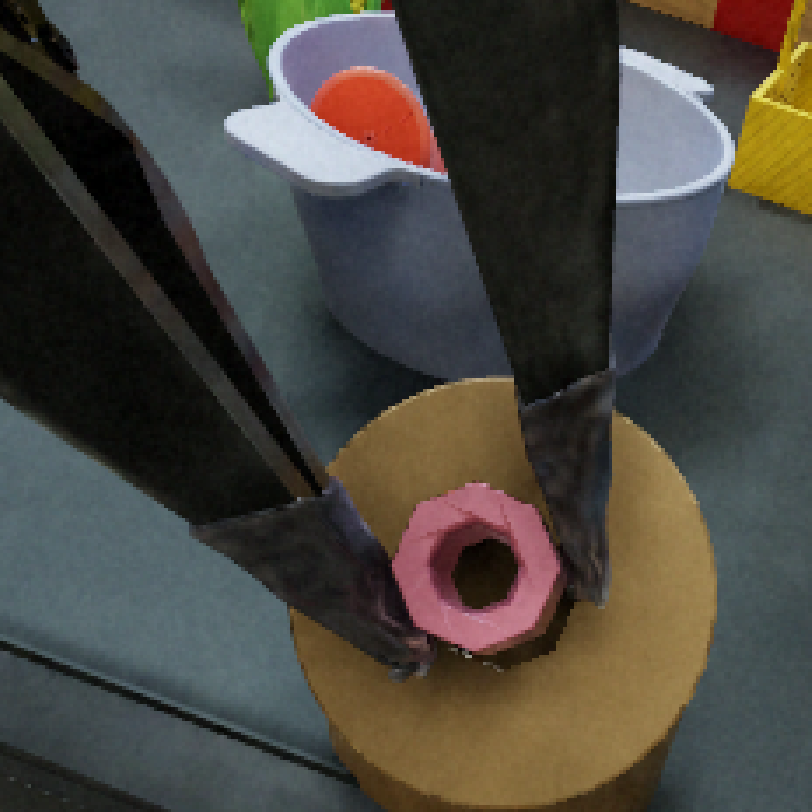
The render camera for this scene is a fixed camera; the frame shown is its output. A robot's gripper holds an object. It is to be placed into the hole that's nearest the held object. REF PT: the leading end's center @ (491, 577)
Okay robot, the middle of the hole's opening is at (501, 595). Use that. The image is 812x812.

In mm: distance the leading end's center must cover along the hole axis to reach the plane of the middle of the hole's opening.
Unclear from nearly end-on: probably 6 to 22 mm. A side view would help.

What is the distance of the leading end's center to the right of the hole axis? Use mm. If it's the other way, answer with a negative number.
0

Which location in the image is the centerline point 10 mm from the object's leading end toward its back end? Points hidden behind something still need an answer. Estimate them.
(479, 569)

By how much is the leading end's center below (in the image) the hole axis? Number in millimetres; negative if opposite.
-2

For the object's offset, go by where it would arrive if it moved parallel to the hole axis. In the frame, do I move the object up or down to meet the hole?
down

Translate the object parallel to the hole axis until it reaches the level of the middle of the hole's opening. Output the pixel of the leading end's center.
(500, 582)

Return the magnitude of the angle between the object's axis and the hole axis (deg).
0°
